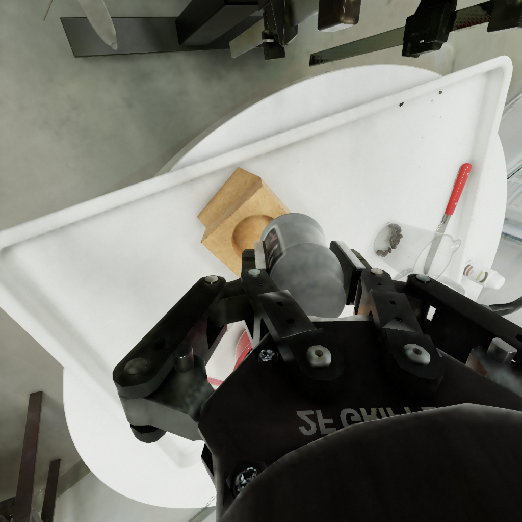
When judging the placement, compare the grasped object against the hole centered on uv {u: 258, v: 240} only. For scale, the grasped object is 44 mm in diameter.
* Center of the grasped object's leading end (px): [291, 244]
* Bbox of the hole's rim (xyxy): [231, 214, 285, 264]
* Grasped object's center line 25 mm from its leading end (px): [298, 261]
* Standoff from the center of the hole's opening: 0.053 m
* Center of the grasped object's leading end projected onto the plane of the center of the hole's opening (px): [282, 219]
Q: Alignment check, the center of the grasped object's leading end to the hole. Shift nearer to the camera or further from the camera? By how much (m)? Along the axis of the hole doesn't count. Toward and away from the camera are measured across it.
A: 0.014 m further
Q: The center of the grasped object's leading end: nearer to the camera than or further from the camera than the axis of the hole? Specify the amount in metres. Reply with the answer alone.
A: 0.014 m nearer
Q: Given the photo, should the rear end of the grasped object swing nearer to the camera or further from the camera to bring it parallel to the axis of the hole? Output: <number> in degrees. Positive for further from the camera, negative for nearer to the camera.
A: 0.2
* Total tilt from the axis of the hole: 0.7 degrees
